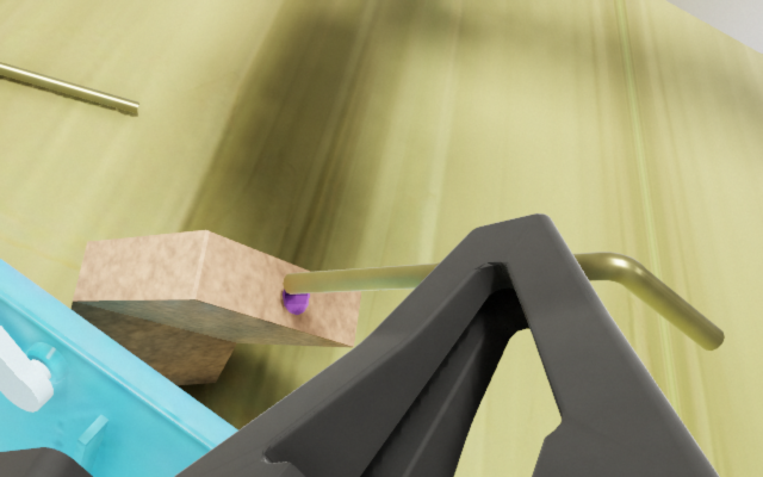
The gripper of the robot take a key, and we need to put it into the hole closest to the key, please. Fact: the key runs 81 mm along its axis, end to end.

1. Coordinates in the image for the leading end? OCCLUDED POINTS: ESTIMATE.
(290, 283)
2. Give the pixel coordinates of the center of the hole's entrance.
(296, 295)
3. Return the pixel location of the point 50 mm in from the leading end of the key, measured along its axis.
(500, 272)
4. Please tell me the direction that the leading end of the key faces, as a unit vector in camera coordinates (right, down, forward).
[-0.80, 0.07, 0.59]
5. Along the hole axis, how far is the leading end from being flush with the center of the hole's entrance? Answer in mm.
4 mm
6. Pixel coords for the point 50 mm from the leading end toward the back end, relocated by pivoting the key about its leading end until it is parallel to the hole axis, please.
(500, 277)
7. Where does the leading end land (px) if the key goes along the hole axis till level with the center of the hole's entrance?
(278, 284)
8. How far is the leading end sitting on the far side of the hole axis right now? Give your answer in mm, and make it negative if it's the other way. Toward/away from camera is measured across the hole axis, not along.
-6
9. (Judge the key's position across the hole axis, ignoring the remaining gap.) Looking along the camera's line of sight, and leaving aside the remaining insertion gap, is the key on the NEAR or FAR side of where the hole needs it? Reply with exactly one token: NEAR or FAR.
NEAR
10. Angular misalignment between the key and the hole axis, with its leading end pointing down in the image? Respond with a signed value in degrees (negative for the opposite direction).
1
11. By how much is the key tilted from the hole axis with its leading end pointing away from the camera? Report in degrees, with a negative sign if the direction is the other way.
0
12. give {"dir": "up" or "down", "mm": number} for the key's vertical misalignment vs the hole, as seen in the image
{"dir": "up", "mm": 3}
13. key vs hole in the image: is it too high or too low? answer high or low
high
